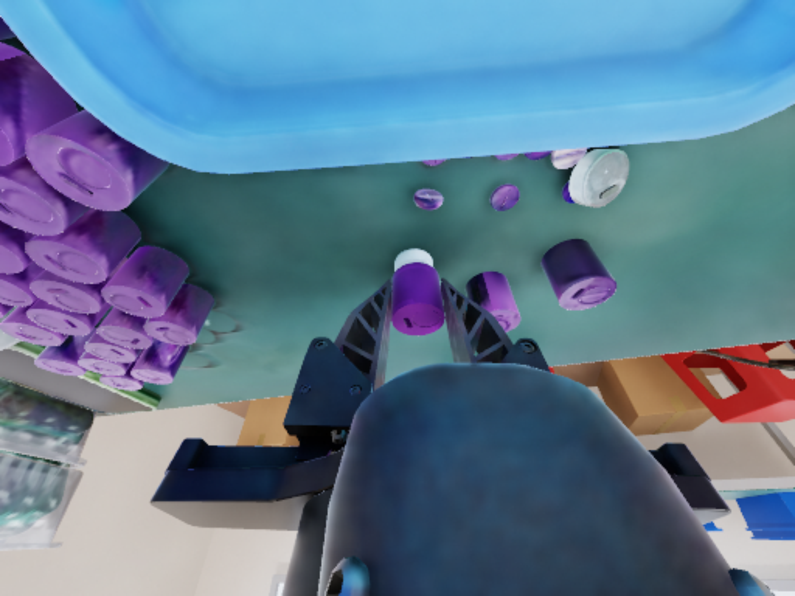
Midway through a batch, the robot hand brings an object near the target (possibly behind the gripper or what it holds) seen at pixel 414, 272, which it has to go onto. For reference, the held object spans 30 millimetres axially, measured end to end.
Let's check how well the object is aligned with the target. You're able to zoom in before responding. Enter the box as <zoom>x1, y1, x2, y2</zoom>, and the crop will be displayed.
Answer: <zoom>320, 200, 480, 360</zoom>
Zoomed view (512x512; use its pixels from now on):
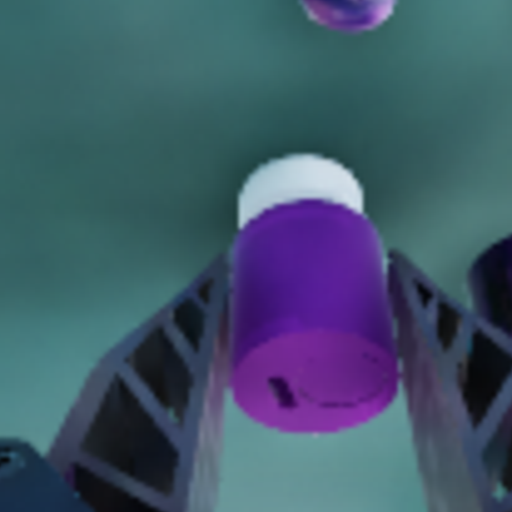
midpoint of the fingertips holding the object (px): (308, 288)
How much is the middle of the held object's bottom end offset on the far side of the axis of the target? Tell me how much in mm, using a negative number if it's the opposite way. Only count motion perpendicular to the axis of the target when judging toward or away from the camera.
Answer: 2
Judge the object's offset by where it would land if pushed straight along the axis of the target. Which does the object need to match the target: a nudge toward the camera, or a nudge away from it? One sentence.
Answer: It needs a nudge toward the camera.
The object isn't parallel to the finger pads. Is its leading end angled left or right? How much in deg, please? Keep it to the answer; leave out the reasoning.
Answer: left, 0.6 deg
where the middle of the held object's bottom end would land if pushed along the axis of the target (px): (305, 241)
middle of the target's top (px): (302, 231)
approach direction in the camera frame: [-0.01, -0.77, 0.64]
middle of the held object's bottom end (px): (306, 255)
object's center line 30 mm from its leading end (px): (315, 385)
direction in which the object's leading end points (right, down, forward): [-0.01, -0.74, 0.67]
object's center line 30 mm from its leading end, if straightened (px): (316, 390)
